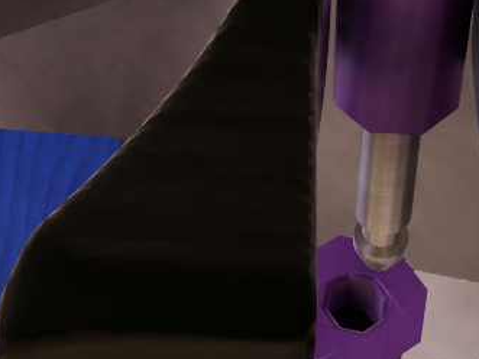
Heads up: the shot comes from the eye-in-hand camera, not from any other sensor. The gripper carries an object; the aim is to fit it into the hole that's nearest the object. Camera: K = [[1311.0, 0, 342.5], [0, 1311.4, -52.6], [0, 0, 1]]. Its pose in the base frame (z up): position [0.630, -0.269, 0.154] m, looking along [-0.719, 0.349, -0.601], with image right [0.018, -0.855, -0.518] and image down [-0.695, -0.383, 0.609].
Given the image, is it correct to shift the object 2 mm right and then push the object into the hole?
No. That move goes the wrong way. Tilt the object's tail end 4 degrees right and 5 degrees to the near side, pivoting on its leading end. Move the object 2 mm left. Then guide it straight in.
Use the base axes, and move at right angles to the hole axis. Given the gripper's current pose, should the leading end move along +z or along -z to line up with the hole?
+z
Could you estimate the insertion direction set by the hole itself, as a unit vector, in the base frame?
[-1.00, 0.08, 0.02]
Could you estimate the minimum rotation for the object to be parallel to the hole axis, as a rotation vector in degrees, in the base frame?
[0, -3, -6]
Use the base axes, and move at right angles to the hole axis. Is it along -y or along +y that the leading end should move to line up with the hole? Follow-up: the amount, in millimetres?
+y, 2 mm
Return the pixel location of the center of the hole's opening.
[356, 302]
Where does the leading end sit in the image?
[379, 260]
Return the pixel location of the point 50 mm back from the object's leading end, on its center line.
[401, 21]
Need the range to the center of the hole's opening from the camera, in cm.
21.2 cm
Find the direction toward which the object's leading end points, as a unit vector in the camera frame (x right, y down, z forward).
[-0.04, 0.74, 0.67]
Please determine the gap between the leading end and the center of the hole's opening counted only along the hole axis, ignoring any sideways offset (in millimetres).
14 mm
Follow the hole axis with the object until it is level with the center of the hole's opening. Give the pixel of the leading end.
[369, 305]
